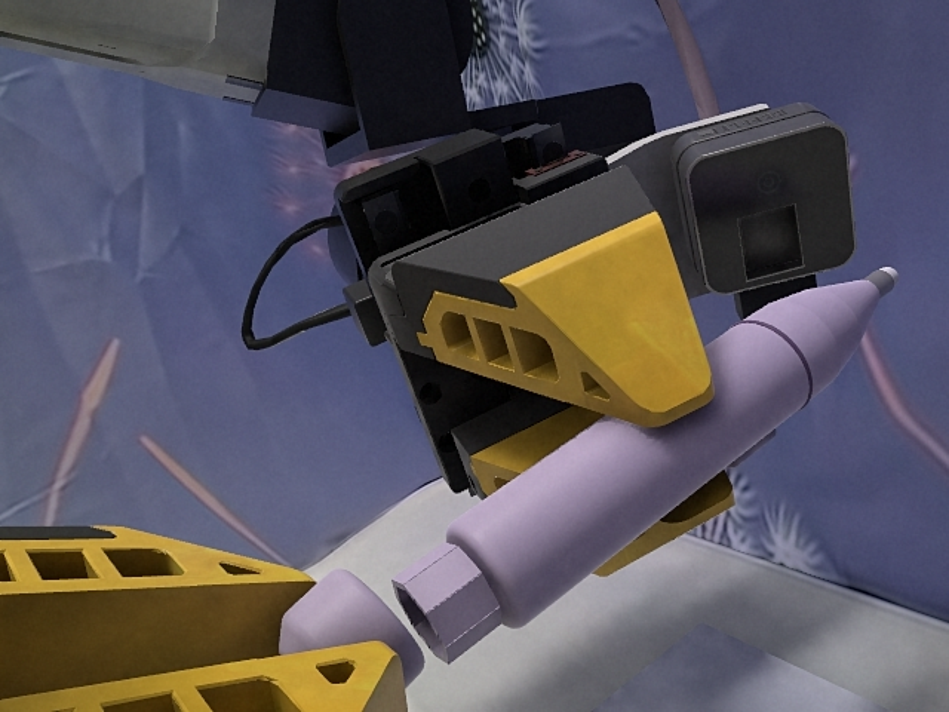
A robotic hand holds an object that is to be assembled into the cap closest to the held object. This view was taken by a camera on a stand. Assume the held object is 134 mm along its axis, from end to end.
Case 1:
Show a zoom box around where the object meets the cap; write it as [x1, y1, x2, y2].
[210, 252, 670, 712]
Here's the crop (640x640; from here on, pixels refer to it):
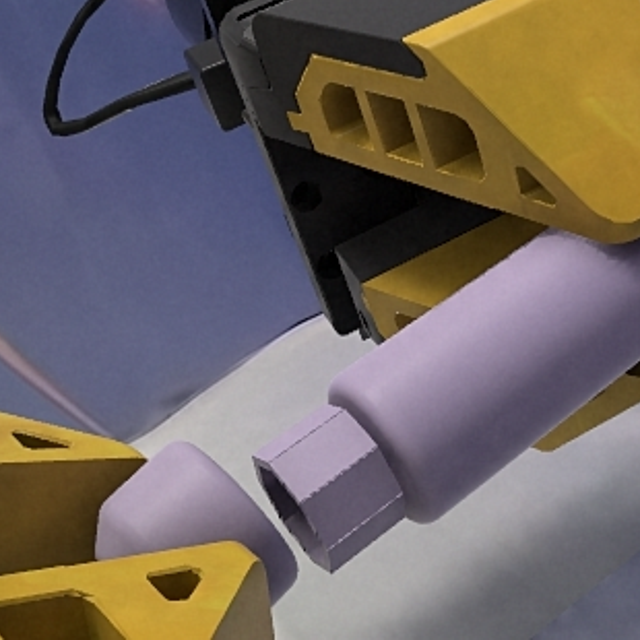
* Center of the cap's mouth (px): (239,503)
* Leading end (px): (290,513)
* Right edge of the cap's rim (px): (294,563)
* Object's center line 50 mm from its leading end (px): (586,296)
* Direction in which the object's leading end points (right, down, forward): [-0.79, 0.47, -0.39]
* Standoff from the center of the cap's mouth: 4.3 mm
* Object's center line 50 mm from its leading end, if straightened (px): (549,250)
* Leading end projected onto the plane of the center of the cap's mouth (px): (264,540)
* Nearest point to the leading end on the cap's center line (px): (266,477)
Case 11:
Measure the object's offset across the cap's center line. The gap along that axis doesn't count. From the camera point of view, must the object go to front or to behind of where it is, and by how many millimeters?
To front, 4.8 mm
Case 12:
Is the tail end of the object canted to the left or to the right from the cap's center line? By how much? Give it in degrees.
Right, 9 degrees
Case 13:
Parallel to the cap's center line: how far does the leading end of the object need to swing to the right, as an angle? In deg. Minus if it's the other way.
9
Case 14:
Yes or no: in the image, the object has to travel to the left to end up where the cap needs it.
Yes
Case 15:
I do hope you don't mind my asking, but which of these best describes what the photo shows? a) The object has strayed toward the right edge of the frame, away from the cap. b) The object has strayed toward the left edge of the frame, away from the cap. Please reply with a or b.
a
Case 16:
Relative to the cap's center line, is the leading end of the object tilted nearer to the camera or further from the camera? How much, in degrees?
Nearer, 1 degree
